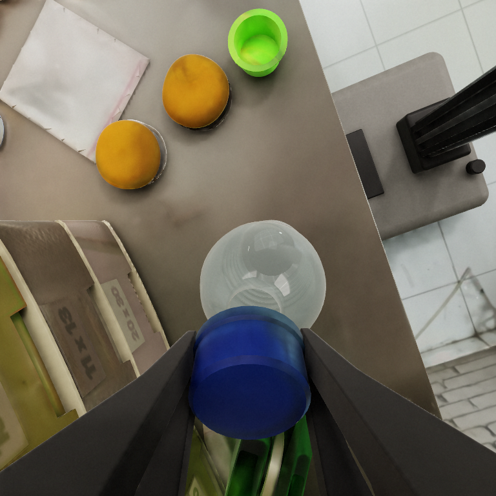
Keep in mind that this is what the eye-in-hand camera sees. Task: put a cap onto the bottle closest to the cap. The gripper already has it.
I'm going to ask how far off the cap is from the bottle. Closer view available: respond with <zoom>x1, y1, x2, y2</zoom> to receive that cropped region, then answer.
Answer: <zoom>130, 230, 350, 450</zoom>
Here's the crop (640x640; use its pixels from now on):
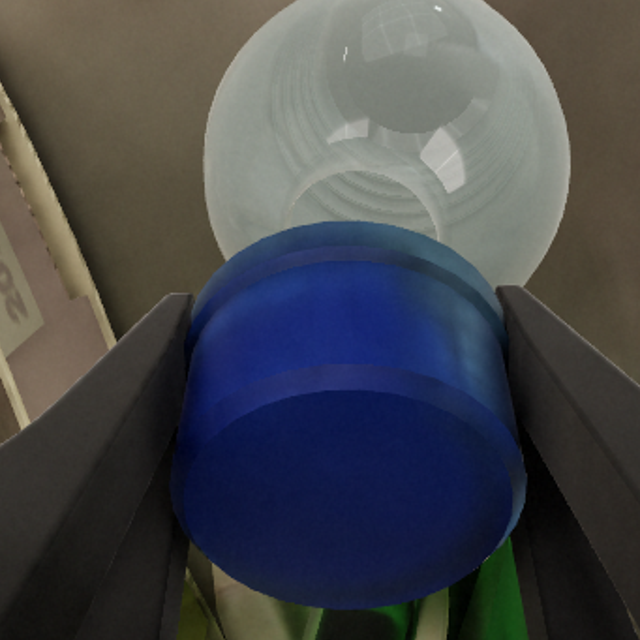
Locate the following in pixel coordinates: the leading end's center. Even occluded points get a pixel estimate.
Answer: [347, 348]
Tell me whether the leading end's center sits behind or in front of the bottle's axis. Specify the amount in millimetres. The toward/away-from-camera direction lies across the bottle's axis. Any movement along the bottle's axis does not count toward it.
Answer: in front, 4.5 mm
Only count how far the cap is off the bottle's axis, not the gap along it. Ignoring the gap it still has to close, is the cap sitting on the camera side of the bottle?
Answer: Yes
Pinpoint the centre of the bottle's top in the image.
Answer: [358, 249]
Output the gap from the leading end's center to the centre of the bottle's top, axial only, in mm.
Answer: 51.4 mm
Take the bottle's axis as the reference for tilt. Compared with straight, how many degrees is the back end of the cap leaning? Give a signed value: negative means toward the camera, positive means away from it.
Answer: +21°
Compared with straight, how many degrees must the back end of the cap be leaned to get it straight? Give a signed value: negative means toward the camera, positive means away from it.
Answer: -21°
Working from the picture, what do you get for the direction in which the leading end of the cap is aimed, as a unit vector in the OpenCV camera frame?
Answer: [0.00, -0.47, 0.88]
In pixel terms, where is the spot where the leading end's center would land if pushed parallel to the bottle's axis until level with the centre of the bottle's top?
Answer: [376, 226]
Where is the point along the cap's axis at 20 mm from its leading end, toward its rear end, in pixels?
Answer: [348, 508]
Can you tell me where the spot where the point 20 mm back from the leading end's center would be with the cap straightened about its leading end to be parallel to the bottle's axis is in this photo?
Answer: [326, 435]
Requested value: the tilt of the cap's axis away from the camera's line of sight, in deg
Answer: 45°
